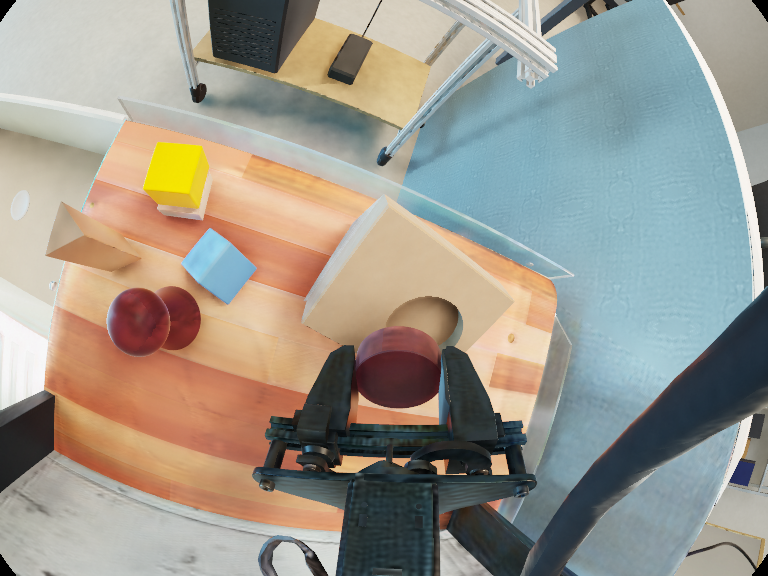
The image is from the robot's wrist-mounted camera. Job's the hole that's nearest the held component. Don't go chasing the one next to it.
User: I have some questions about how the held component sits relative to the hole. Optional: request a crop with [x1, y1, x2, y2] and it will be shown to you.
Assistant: [240, 200, 500, 460]
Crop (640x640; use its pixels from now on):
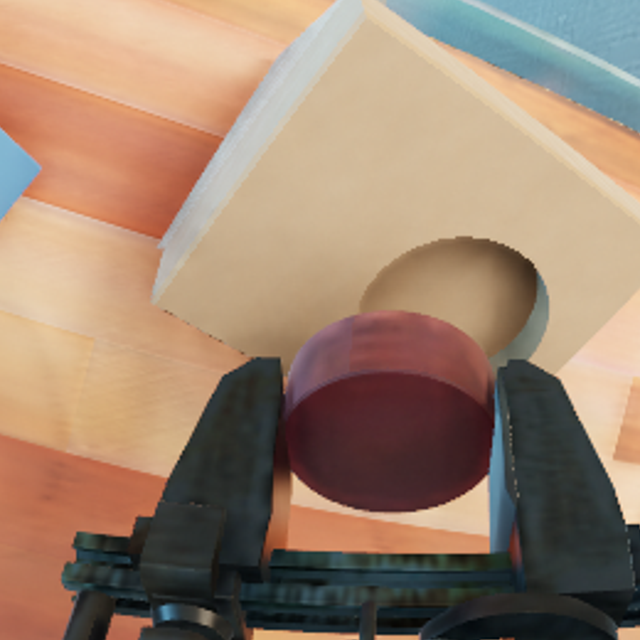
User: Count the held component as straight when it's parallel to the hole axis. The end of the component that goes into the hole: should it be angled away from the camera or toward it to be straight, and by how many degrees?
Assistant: Away from the camera, 3°
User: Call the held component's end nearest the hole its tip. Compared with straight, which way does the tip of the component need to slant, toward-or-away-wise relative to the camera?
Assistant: Away from the camera
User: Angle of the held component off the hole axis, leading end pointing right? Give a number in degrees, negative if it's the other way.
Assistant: 8
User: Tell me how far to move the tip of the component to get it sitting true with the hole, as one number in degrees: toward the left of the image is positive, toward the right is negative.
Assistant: 8°
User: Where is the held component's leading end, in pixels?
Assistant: (391, 387)
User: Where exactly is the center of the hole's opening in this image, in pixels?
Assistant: (453, 324)
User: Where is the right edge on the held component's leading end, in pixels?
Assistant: (494, 373)
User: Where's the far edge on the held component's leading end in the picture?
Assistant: (410, 453)
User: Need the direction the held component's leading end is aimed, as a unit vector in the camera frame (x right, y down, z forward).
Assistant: [0.05, -0.53, 0.84]
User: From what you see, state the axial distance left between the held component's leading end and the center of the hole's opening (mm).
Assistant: 17 mm
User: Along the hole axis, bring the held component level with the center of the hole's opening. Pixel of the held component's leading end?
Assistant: (383, 337)
